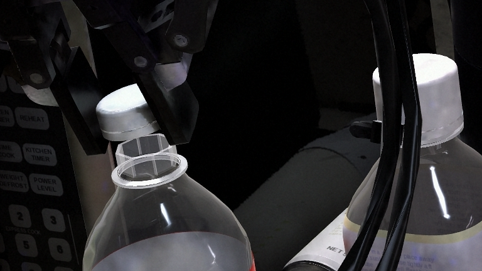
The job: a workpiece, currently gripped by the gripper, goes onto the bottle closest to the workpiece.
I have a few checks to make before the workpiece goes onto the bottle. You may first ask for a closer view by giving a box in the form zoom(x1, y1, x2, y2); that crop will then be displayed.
zoom(70, 90, 180, 200)
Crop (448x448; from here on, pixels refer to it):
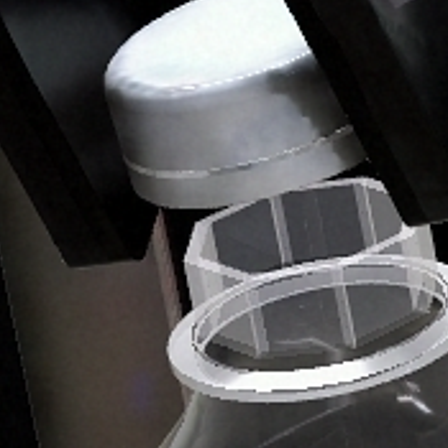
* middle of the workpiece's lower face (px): (282, 140)
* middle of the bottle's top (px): (303, 226)
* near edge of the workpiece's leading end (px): (292, 193)
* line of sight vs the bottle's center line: 67.2 degrees
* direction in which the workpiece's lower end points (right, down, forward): [0.29, 0.89, 0.36]
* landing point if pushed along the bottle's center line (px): (303, 244)

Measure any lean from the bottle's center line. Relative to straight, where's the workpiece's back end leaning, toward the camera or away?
It's leaning away from the camera.

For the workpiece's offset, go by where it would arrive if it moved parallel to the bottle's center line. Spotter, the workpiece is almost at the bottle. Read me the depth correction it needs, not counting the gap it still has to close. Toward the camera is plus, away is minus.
-4.2 mm

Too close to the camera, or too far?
Too close.
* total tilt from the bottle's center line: 7.9 degrees
